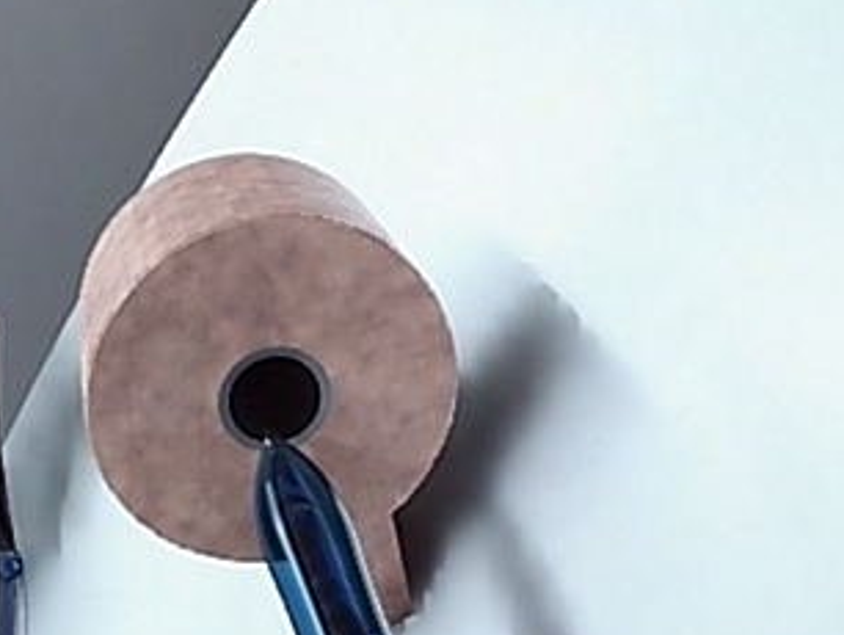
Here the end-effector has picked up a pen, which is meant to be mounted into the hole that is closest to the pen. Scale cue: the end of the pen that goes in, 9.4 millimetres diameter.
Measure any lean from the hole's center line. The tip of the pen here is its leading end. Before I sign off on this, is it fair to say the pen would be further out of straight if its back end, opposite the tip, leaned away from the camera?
Yes

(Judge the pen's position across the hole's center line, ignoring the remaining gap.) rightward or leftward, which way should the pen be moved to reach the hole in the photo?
rightward

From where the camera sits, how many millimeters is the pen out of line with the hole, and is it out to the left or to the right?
2 mm, to the left

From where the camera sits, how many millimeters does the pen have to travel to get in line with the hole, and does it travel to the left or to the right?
2 mm, to the right

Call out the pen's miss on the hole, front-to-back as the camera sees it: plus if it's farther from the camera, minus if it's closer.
+2 mm

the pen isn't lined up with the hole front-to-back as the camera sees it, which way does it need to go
forward, toward the camera
